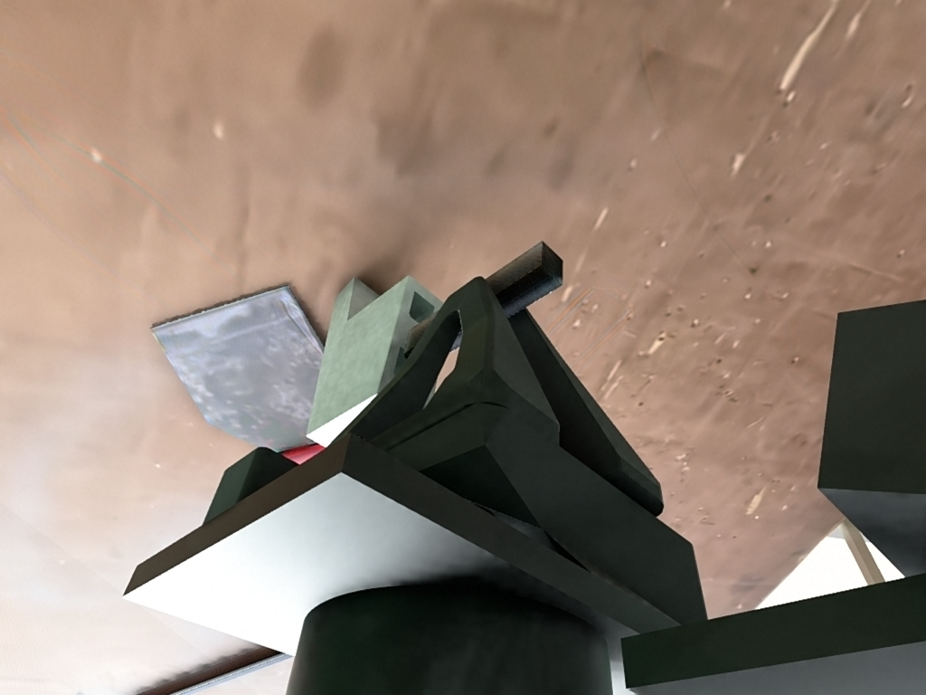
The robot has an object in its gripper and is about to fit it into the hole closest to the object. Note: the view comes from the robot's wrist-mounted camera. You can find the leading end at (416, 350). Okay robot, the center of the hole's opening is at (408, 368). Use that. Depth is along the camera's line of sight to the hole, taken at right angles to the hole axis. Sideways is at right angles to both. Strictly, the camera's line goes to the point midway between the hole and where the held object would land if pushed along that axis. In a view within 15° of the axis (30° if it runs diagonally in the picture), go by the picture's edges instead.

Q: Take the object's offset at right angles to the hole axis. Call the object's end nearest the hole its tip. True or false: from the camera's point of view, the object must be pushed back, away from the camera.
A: False
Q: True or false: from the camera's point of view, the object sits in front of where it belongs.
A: False
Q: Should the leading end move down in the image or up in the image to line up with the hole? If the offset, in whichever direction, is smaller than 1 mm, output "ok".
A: down
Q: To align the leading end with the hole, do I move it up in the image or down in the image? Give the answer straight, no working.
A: down
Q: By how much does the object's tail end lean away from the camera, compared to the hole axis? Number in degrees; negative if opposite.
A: -1
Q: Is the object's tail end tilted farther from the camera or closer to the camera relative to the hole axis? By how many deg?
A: 1° closer
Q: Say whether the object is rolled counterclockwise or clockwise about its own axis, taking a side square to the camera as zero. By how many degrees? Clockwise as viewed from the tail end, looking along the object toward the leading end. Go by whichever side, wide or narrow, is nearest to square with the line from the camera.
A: 34° counterclockwise
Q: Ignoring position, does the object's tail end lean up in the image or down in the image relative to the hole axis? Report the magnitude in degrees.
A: 0°
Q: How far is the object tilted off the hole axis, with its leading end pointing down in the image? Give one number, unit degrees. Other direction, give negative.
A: 0
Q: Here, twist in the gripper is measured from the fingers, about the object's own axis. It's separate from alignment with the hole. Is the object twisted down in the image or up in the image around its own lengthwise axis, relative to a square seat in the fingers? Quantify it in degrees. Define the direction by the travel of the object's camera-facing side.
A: 1° down
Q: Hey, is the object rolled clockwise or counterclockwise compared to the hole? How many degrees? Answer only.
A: 1° counterclockwise
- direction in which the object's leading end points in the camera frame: [-0.70, 0.40, 0.59]
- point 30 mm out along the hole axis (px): (473, 329)
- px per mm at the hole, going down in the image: 3.0
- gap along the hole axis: 4 mm
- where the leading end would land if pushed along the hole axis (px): (408, 355)
